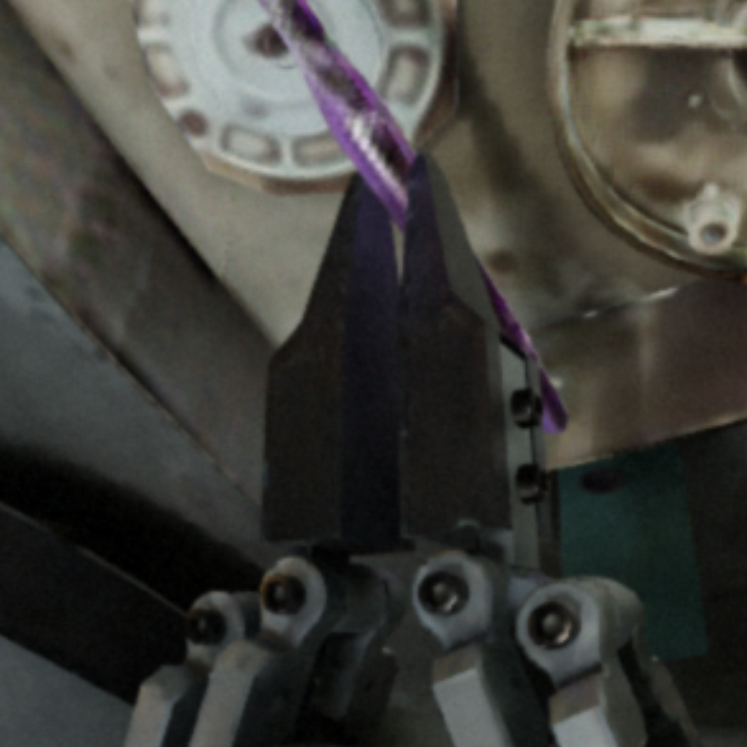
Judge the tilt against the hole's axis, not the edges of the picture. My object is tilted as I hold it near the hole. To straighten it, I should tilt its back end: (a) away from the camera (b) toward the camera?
a
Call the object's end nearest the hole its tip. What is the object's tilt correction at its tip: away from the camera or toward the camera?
The tip needs 7° toward the camera.
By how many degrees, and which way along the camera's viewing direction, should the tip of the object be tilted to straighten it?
7° toward the camera
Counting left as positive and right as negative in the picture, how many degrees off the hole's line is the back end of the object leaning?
7°
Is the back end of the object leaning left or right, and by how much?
Left, 7°
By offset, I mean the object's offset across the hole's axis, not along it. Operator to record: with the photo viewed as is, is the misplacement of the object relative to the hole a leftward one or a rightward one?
Leftward
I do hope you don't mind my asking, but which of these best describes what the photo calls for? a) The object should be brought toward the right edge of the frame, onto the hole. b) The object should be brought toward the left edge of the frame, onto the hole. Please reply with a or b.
a
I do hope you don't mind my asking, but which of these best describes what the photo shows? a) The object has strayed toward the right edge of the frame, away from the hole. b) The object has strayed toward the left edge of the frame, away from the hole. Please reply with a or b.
b
